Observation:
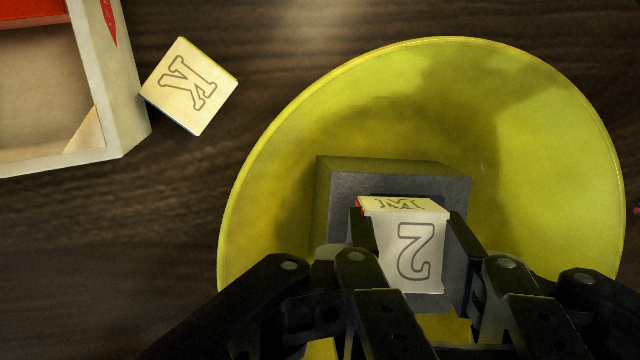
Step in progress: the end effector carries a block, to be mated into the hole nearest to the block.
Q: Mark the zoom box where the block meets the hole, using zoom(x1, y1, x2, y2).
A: zoom(270, 120, 510, 360)
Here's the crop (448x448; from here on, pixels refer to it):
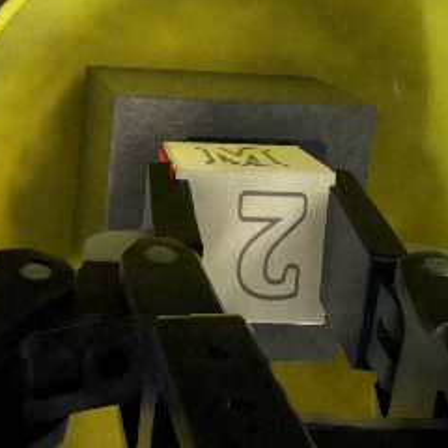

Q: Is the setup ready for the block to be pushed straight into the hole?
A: No. Tilt the block's rear end 11 deg right and 8 deg down in the image, pivoting on its leading end. Turn it 2 deg clockwise, as seen from its rear end. Move the block 10.3 mm right and 5.6 mm down in the image. Then push it straight in.

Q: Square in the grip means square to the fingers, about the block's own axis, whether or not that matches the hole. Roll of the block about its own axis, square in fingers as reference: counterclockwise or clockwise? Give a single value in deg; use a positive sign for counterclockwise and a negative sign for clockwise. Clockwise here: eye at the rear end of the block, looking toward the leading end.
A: 1
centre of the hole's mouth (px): (247, 209)
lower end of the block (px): (226, 208)
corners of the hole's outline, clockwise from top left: (181, 136), (328, 141), (307, 277), (166, 277)
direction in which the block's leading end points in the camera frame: [0.00, -0.10, 0.99]
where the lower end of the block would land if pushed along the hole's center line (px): (207, 190)
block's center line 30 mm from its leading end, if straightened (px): (281, 263)
